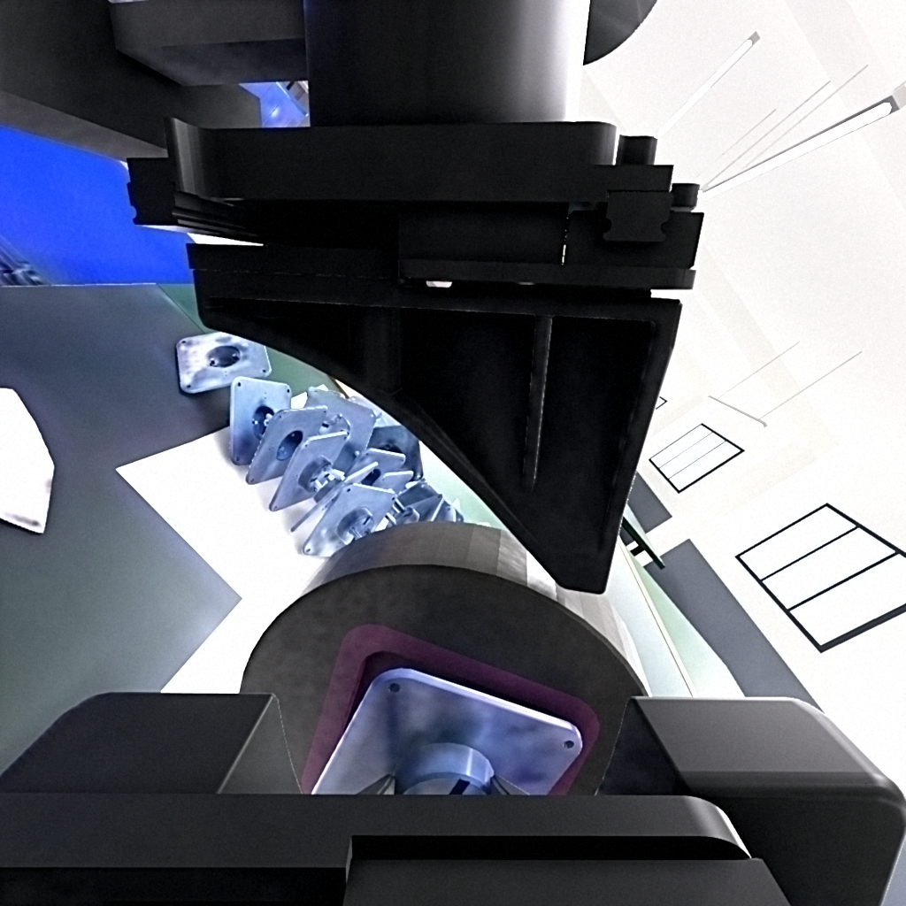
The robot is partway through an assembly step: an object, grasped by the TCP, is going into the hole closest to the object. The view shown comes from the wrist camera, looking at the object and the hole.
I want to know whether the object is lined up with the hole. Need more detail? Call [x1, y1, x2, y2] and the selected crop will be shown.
[310, 446, 770, 906]
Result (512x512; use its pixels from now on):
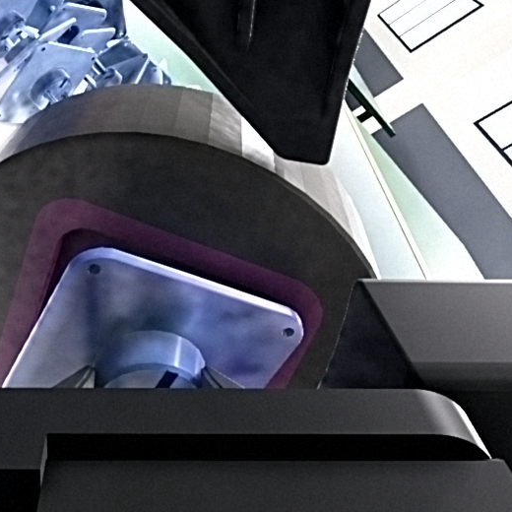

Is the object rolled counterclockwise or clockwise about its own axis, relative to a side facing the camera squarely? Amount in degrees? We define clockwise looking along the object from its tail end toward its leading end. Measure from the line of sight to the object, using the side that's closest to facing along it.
25° clockwise

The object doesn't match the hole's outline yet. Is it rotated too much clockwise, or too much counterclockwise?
It's rotated too much clockwise.

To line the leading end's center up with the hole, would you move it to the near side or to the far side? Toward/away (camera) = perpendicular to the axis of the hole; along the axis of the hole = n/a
Far side

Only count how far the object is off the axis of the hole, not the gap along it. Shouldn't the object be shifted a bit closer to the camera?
No

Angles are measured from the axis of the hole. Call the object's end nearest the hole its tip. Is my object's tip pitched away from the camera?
No.

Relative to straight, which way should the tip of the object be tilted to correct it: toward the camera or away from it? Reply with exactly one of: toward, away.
away

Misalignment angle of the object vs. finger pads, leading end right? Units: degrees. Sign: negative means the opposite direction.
-1

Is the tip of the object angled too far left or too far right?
Too far left

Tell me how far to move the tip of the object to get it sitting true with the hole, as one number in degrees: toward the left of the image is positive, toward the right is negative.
-10°

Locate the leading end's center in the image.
(148, 358)

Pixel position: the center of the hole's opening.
(143, 348)

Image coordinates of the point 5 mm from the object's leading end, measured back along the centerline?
(148, 377)

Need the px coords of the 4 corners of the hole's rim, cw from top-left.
(64, 218), (297, 305), (213, 465), (11, 386)

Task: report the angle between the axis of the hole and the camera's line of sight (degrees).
50

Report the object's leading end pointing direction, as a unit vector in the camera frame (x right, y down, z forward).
[-0.03, -0.36, 0.93]

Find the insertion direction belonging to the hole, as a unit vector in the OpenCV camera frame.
[0.14, -0.27, 0.95]

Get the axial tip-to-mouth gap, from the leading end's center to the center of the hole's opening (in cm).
0.98

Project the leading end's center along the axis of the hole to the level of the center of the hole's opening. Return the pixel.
(154, 327)

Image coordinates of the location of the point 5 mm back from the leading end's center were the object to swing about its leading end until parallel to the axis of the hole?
(145, 375)

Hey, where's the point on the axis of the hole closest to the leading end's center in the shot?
(137, 380)
